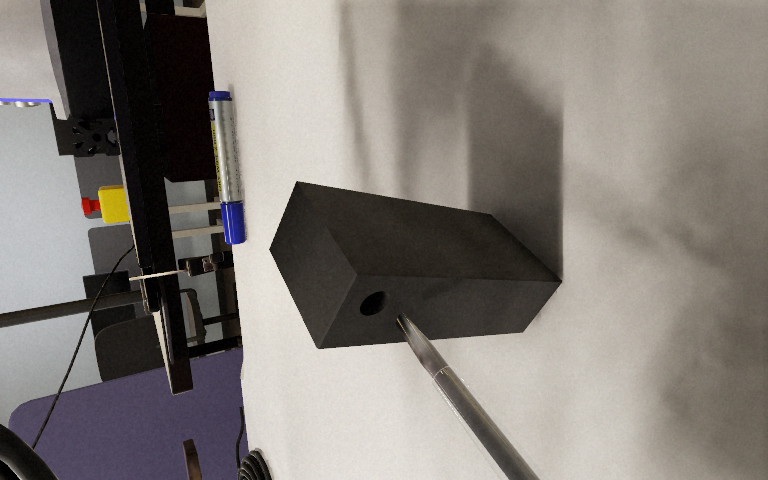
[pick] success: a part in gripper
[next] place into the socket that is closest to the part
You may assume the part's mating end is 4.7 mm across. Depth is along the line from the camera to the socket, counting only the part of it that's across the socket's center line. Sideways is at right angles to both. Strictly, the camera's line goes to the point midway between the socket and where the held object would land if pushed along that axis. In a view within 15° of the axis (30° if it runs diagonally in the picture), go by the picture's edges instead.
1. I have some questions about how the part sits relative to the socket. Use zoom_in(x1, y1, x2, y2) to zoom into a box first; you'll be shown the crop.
zoom_in(310, 250, 540, 480)
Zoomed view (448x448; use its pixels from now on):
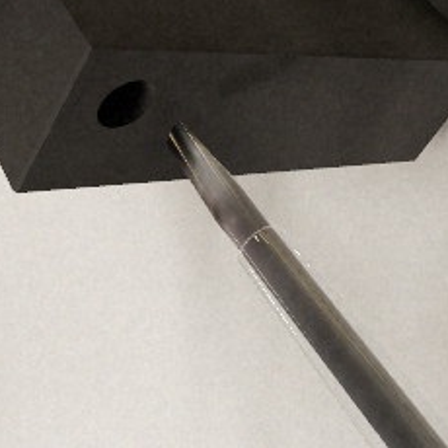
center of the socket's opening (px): (126, 104)
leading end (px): (173, 132)
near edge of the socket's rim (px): (115, 88)
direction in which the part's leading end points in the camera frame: [-0.50, -0.57, 0.65]
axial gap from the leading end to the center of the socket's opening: 2 mm
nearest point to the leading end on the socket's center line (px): (137, 122)
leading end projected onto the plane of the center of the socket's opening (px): (161, 115)
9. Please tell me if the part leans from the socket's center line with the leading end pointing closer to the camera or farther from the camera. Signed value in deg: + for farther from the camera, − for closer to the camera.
0
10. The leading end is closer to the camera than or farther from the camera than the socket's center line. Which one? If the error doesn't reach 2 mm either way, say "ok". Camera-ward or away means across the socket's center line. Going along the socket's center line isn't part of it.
farther
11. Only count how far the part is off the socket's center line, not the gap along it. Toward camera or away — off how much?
5 mm away from the camera.
